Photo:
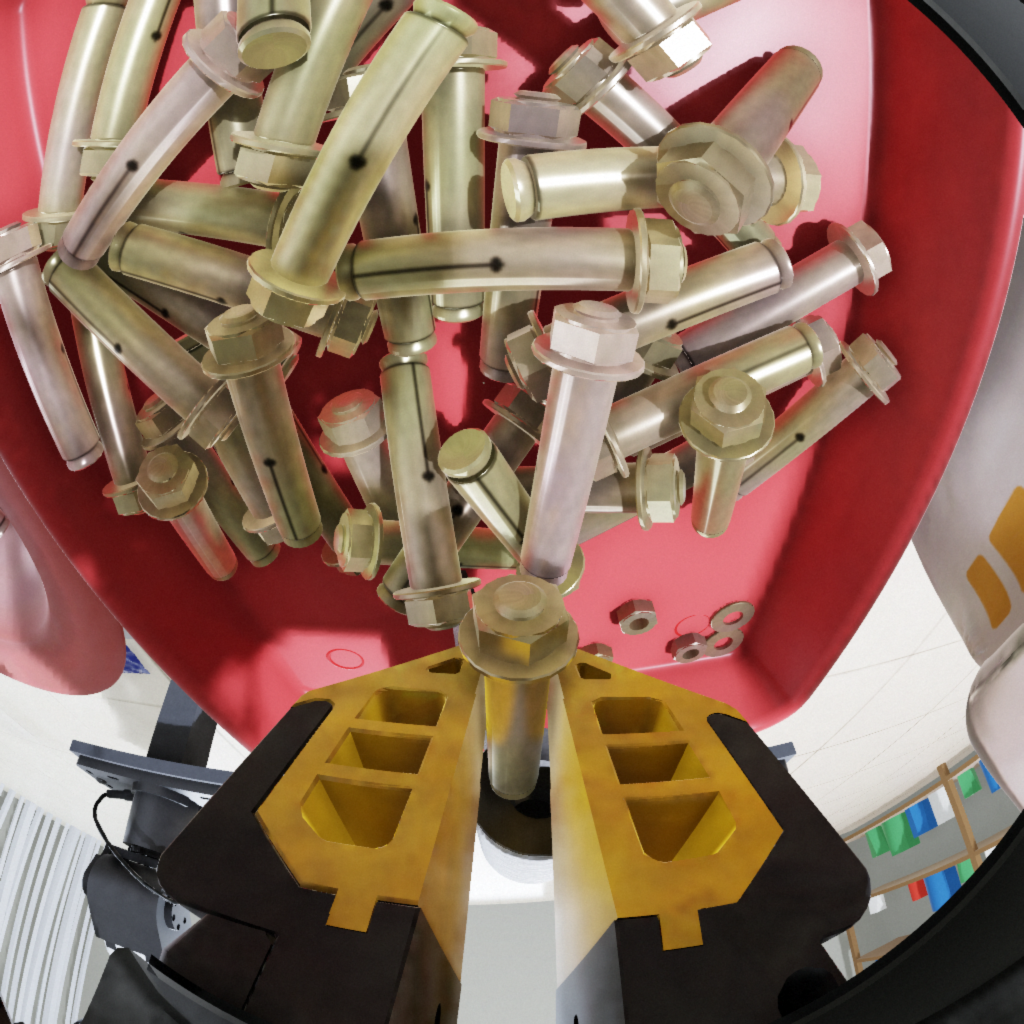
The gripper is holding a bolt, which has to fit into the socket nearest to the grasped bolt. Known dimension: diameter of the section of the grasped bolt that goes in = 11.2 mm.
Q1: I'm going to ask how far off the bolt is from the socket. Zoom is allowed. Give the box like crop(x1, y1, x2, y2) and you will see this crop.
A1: crop(420, 690, 610, 880)
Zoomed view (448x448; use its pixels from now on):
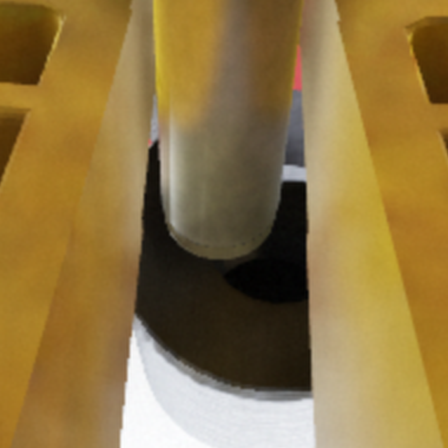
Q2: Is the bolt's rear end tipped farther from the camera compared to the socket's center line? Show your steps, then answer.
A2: Leading end at (219, 214)
30 mm back along its center line: (226, 50)
If it were straight, that would be at (221, 93)
The difference has a component of 44.4 px farther from the camera
At about 11.17 px/mm, that's 44.4 / 11.17 = 4.0 mm
Its rear end leans asin(4.0 / 30) = 8° that way, so its leading end points closer to the camera
So: Yes
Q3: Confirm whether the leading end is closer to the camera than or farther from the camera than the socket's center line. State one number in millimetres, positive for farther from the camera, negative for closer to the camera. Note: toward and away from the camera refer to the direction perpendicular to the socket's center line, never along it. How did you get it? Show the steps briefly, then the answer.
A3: Leading end at (219, 214), socket at (282, 232)
Gap along the axis ≈ 0.7 mm
Pushed straight in, it lands at (219, 216)
Its miss has a component of 12.0 px farther from the camera
Scale that way ≈ 9.17 px/mm
Offset = 12.0 / 9.17 = 1.3 mm
So: 1.3
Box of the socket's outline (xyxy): [205, 164, 358, 303]
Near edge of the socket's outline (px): (276, 303)
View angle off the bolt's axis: 26°
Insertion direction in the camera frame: [0.00, 0.76, 0.66]
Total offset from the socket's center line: 6.4 mm
